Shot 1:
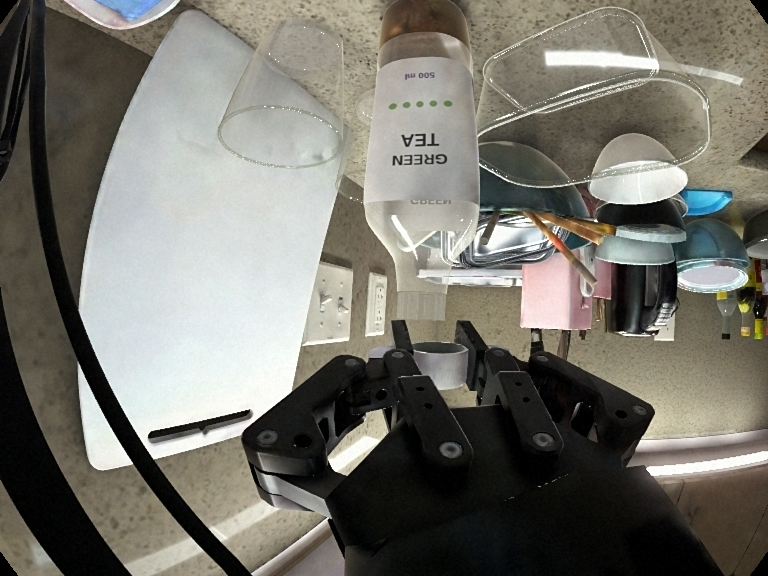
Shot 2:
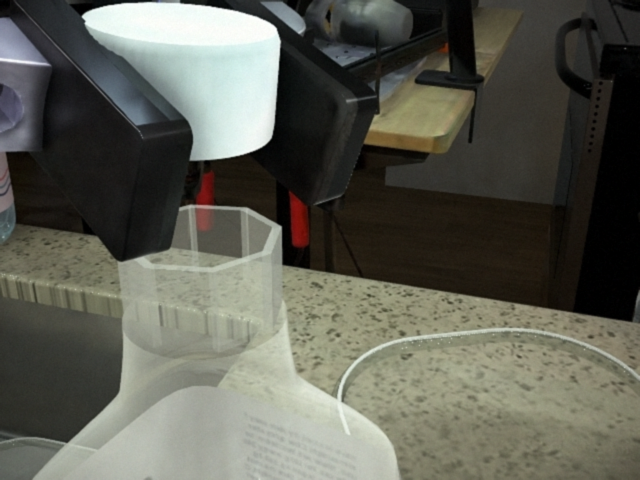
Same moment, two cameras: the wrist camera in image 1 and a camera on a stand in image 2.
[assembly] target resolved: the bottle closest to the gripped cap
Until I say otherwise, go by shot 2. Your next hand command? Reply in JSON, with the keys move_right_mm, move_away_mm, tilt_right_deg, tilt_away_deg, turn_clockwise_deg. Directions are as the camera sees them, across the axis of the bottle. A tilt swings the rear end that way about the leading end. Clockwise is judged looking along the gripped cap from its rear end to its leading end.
{"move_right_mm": 2.0, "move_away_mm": -15.3, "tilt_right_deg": -5, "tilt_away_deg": 3, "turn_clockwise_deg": 0}
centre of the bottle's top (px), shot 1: [420, 319]
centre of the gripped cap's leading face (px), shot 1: [437, 347]
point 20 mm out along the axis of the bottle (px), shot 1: [417, 357]
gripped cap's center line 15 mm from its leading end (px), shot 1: [435, 377]
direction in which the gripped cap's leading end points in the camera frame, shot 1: [0.03, -1.00, -0.02]
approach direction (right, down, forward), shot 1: [0.06, -1.00, 0.06]
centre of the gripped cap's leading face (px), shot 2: [180, 126]
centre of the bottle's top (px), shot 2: [200, 235]
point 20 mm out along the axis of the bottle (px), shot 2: [192, 105]
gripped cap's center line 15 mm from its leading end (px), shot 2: [181, 32]
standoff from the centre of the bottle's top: 12.7 mm
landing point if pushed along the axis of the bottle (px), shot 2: [185, 198]
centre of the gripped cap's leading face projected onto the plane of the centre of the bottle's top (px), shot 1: [438, 321]

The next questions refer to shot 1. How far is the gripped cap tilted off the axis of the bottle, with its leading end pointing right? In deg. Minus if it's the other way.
-1

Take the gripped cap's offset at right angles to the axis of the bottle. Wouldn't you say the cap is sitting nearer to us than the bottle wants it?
Yes
